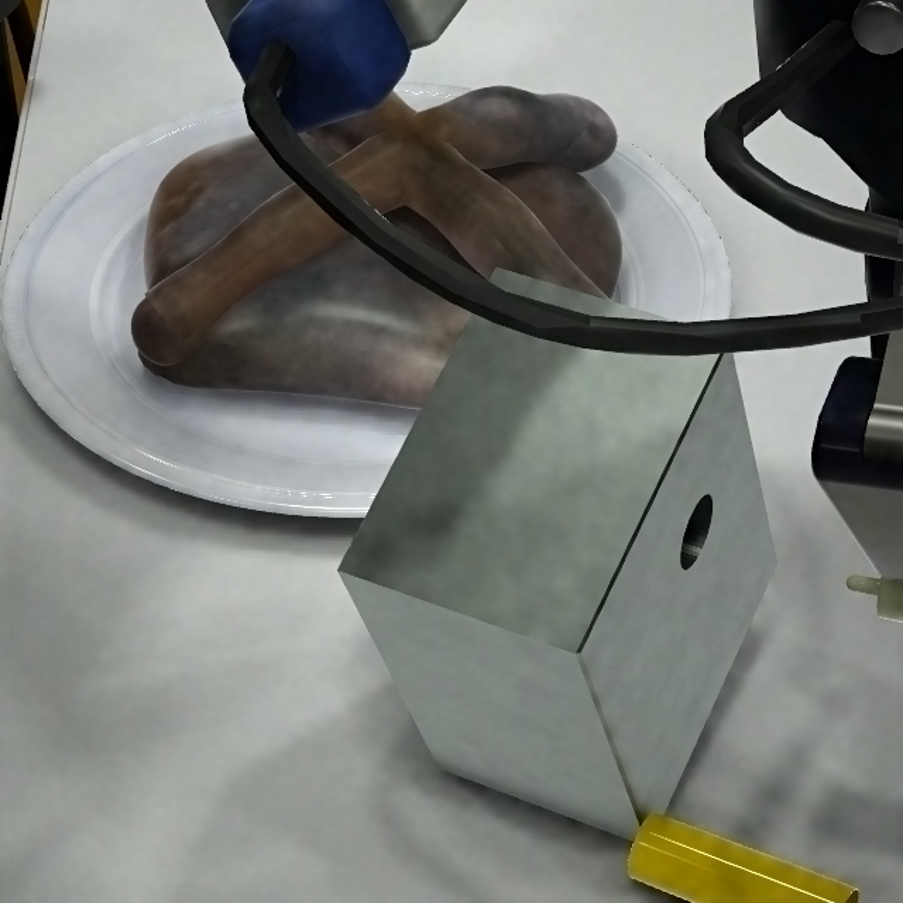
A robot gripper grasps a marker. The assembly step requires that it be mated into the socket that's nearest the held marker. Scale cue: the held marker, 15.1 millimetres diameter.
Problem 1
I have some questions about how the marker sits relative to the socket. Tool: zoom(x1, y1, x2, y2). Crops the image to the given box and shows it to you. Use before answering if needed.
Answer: zoom(553, 410, 903, 760)
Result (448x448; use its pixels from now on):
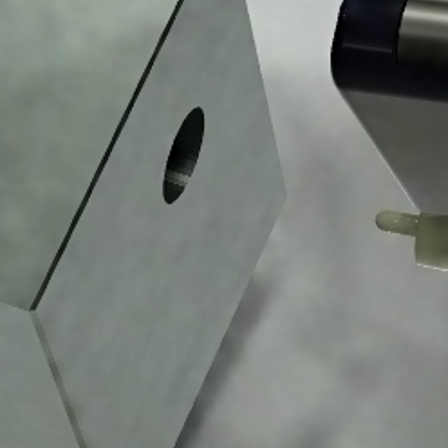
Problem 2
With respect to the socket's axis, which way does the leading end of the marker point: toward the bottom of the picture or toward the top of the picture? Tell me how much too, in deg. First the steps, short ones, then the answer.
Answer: Leading end at (375, 218)
10 mm back along its center line: (439, 230)
If it were straight, that would be at (437, 238)
The difference has a component of 8.5 px toward the top of the picture
At about 6.61 px/mm, that's 8.5 / 6.61 = 1.3 mm
Its tail end leans asin(1.3 / 10) = 7° that way, so its leading end points toward the bottom of the picture
Final answer: 7° down
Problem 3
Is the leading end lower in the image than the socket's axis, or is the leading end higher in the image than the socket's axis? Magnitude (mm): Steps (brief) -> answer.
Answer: Leading end at (375, 218), socket at (183, 155)
Gap along the axis ≈ 31.6 mm
Pushed straight in, it lands at (185, 156)
Its miss has a component of 0.2 px toward the bottom of the picture
Scale that way ≈ 6.43 px/mm
Offset = 0.2 / 6.43 = 0.0 mm
Final answer: 0.0 mm
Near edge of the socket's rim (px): (170, 151)
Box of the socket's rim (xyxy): [162, 107, 204, 204]
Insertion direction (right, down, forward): [-0.88, -0.29, 0.37]
